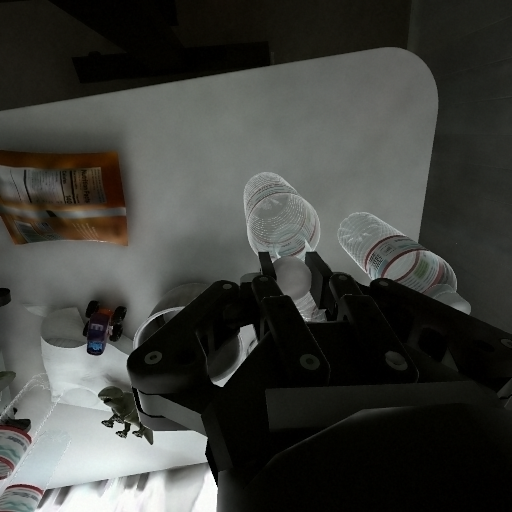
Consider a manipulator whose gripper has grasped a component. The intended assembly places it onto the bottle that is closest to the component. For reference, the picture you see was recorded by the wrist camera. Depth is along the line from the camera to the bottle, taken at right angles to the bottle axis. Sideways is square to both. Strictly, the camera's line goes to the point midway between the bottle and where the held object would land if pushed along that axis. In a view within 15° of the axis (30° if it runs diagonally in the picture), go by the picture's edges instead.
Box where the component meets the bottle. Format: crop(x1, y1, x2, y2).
crop(230, 220, 340, 330)
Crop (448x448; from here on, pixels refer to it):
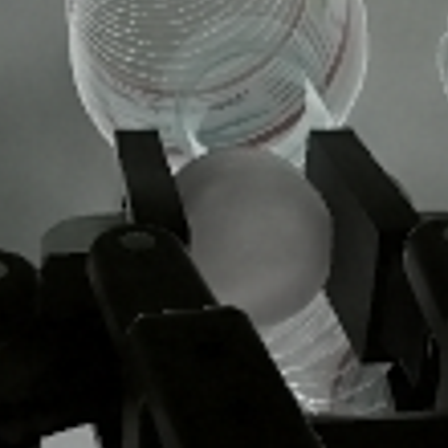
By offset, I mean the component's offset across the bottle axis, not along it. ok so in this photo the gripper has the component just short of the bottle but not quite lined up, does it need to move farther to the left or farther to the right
farther to the right
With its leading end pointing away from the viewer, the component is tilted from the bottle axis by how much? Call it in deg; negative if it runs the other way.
11
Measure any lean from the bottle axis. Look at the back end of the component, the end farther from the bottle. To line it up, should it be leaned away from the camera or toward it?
Away
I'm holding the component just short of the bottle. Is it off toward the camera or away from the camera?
It's off away from the camera.
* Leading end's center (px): (236, 228)
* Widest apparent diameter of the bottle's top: 159 px
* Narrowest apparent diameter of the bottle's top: 138 px
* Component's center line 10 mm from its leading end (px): (248, 249)
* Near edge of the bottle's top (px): (224, 48)
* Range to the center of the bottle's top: 18.7 cm
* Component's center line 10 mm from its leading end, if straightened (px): (248, 262)
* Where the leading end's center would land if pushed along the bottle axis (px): (209, 156)
